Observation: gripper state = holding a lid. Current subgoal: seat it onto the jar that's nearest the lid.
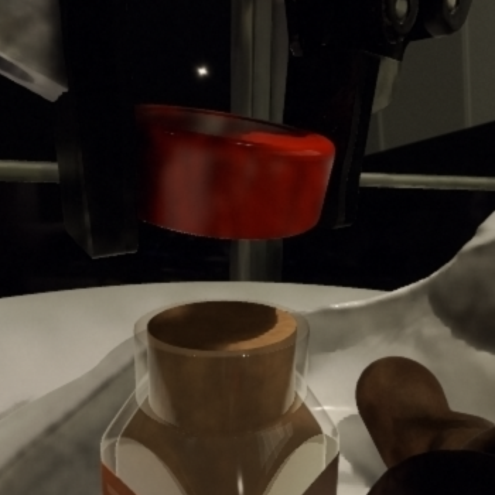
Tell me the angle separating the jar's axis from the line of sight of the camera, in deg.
71°
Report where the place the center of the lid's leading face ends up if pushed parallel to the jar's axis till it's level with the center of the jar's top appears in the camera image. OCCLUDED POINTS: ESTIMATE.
(216, 318)
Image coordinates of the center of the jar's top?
(222, 320)
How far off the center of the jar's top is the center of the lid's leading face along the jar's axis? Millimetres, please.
27 mm
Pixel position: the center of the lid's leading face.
(217, 197)
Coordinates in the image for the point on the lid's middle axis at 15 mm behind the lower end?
(226, 123)
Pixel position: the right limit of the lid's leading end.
(317, 210)
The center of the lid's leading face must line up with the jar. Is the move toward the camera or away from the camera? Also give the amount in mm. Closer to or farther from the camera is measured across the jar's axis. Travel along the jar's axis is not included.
toward, 1 mm
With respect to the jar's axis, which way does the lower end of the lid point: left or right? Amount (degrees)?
left, 7°
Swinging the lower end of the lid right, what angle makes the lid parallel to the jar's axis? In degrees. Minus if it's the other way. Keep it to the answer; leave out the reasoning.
7
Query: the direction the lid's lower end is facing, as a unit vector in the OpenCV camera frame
[-0.15, 0.89, 0.44]
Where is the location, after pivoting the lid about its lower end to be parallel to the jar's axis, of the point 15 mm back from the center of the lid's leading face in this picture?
(217, 123)
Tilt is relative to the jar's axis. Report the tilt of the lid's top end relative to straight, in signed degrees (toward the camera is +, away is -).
+17°
